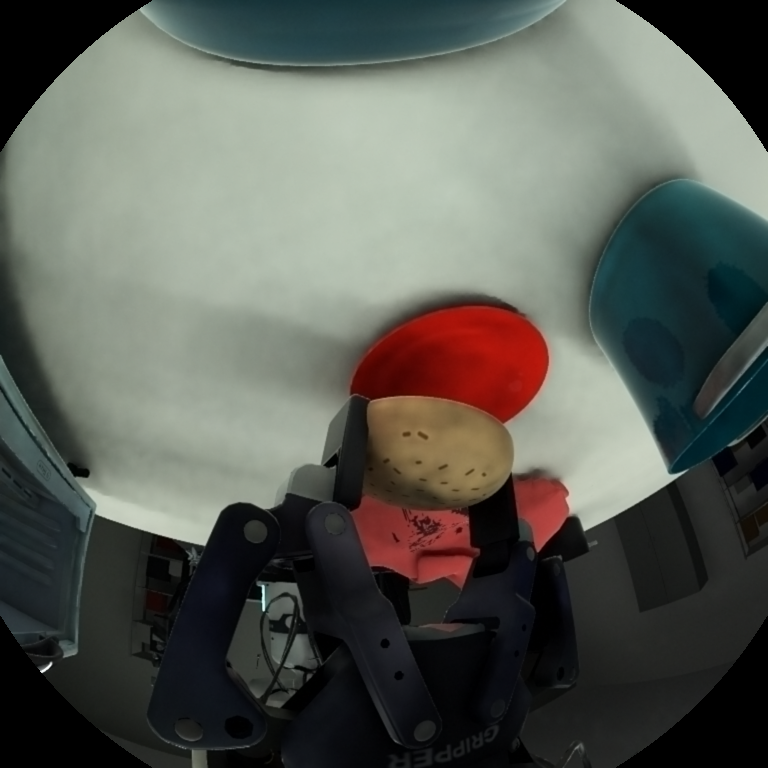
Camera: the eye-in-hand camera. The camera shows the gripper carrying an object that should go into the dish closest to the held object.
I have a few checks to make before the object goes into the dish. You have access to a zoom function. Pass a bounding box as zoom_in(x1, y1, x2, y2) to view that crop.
zoom_in(150, 100, 620, 570)
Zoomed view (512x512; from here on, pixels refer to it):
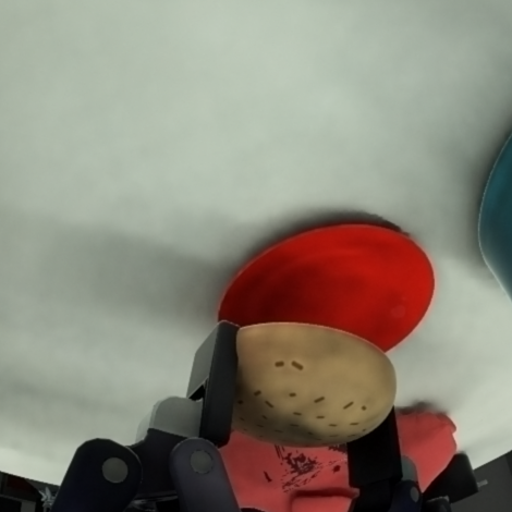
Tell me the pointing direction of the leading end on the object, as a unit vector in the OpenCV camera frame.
[0.15, -0.80, 0.58]
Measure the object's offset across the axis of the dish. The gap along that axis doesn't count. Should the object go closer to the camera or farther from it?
Farther
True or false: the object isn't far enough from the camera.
True
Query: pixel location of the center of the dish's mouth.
[331, 321]
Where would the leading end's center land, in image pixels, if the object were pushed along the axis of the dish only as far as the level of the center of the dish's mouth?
[286, 308]
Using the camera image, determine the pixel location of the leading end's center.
[298, 372]
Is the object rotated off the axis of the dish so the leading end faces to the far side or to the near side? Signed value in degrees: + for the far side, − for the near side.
-2
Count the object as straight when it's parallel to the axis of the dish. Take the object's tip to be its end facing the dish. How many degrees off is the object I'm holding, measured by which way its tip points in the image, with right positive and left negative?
14°
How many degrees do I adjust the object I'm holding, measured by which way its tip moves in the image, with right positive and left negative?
-14°
